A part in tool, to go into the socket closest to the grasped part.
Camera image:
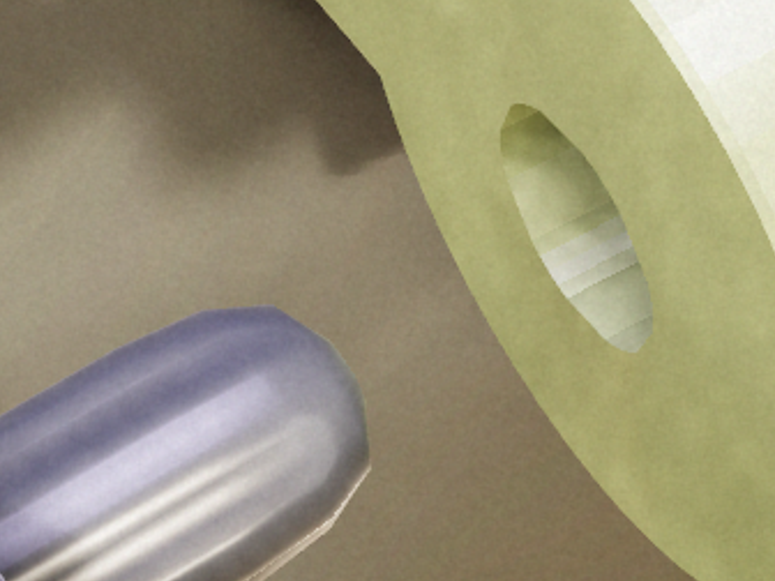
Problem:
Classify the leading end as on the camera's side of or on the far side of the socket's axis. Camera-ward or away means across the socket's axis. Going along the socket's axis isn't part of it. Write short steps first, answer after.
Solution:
Leading end at (344, 371), socket at (574, 228)
Gap along the axis ≈ 19.6 mm
Pushed straight in, it lands at (606, 236)
Its miss has a component of 25.4 px towards the camera
Scale that way ≈ 5.03 px/mm
Offset = 25.4 / 5.03 = 5.0 mm
So: camera's side

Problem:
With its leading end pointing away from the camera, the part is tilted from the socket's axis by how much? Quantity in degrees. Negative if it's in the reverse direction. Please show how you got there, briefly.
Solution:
Leading end at (344, 371)
20 mm back along its center line: (77, 531)
If it were straight, that would be at (68, 513)
The difference has a component of 1.8 px away from the camera
At about 1.49 px/mm, that's 1.8 / 1.49 = 1.2 mm
Its tail end leans asin(1.2 / 20) = 3° that way, so its leading end points towards the camera
So: -3

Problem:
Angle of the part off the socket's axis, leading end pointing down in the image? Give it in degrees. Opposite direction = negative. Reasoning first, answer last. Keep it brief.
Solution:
Leading end at (344, 371)
20 mm back along its center line: (77, 531)
If it were straight, that would be at (68, 513)
The difference has a component of 20.8 px down in the image
At about 15.86 px/mm, that's 20.8 / 15.86 = 1.3 mm
Its tail end leans asin(1.3 / 20) = 4° that way, so its leading end points up in the image
So: -4

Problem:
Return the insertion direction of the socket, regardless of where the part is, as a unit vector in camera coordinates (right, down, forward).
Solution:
[0.89, -0.44, 0.13]

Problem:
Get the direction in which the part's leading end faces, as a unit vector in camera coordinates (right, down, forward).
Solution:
[0.86, -0.51, 0.07]

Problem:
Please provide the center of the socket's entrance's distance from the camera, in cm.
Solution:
16.9 cm
